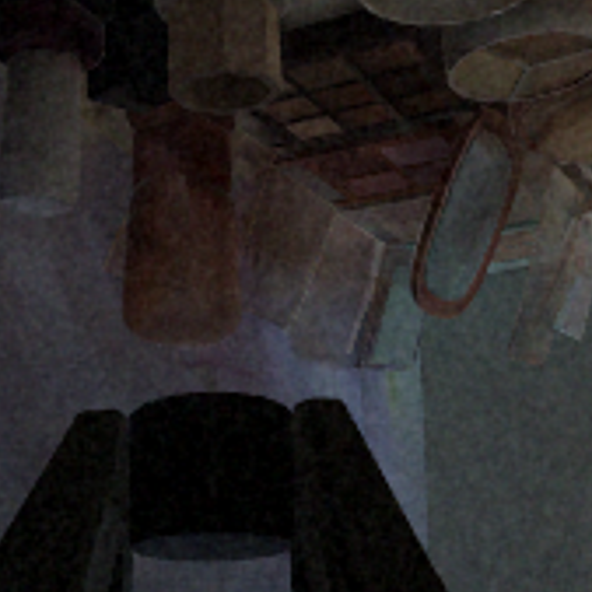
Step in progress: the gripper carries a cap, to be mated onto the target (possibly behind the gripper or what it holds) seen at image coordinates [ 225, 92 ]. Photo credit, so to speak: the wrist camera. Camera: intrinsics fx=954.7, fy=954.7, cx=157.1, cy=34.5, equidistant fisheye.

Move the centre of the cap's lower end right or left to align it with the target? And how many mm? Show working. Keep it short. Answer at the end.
Leading end at (211, 417), target at (225, 92)
Gap along the axis ≈ 43.1 mm
Pushed straight on, it lands at (207, 85)
Its miss has a component of 18.0 px left
Scale that way ≈ 7.51 px/mm
Offset = 18.0 / 7.51 = 2.4 mm
So: Right, 2.4 mm
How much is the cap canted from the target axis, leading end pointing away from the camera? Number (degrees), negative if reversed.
14
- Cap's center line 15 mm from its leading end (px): (212, 540)
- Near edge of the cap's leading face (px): (209, 389)
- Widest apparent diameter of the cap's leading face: 168 px
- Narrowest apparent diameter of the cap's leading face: 52 px
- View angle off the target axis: 66°
